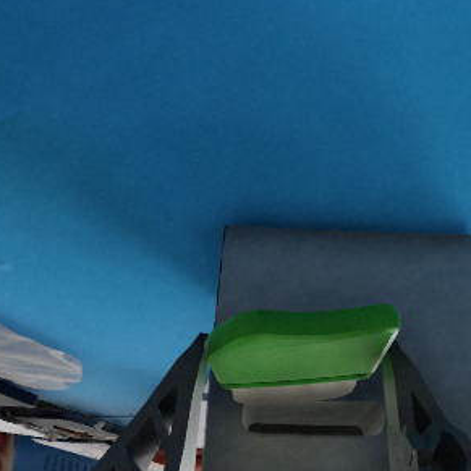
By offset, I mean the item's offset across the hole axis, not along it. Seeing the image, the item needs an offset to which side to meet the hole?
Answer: The right
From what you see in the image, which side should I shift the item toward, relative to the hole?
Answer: The right
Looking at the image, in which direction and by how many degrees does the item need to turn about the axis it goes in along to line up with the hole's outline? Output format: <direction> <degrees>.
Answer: clockwise 6.5
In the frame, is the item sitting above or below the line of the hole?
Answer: Above
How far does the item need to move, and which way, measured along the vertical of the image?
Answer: 3 mm toward the bottom
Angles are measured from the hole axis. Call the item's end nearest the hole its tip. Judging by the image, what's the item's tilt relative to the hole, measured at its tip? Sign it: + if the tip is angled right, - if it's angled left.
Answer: 1.7°
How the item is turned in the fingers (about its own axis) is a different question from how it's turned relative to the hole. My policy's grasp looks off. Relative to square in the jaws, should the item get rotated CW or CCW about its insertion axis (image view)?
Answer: CW
